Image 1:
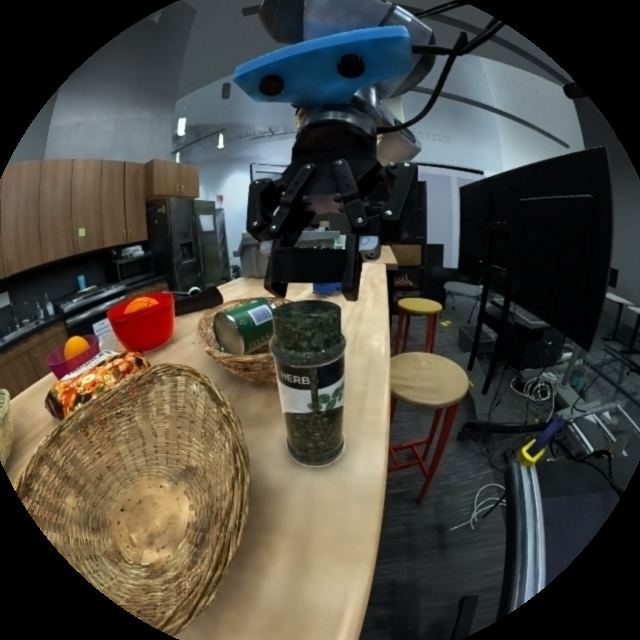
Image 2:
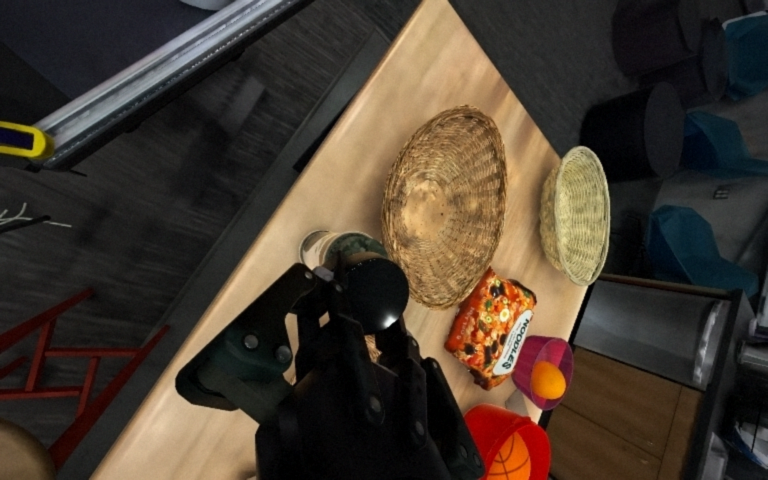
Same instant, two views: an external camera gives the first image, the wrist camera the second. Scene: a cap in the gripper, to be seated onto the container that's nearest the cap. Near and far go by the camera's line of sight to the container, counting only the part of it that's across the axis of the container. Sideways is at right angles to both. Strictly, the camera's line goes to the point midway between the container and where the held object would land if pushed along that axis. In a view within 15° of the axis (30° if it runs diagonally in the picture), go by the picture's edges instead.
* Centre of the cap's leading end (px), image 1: x=309, y=280
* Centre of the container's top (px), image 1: x=306, y=309
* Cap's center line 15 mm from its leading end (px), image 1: x=310, y=256
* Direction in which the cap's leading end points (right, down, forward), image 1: [-0.01, 0.98, 0.22]
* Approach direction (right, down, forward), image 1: [0.04, 0.93, 0.36]
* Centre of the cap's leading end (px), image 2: x=364, y=287
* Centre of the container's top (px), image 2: x=364, y=265
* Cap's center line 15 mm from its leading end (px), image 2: x=371, y=295
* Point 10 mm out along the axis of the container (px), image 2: x=370, y=267
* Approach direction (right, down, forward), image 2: [-0.47, -0.04, 0.88]
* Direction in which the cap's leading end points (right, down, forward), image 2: [-0.38, -0.17, 0.91]
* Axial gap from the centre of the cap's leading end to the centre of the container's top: 14.6 mm
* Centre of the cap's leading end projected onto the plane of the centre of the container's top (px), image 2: x=355, y=283
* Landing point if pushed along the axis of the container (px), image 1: x=311, y=302
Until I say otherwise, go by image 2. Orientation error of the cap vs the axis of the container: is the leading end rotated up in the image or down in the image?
Up
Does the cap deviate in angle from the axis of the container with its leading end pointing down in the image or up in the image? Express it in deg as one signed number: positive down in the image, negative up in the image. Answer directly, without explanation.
-9
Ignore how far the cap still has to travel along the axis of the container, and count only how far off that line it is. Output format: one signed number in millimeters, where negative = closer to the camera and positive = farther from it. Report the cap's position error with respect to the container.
-1.0
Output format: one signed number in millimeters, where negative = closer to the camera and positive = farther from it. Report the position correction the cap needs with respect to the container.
1.0
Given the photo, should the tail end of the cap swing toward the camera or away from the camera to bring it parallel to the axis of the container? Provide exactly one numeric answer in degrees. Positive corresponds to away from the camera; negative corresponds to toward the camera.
2
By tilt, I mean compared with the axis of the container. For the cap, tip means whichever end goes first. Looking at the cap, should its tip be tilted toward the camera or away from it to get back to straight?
toward
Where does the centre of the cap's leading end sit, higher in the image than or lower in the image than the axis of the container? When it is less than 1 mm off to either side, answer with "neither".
Lower
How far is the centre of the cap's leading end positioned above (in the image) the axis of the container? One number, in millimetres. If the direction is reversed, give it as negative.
-14.4
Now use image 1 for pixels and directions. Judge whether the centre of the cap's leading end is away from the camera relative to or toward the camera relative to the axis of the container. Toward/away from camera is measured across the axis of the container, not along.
Away
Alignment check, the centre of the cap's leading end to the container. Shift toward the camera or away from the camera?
Toward
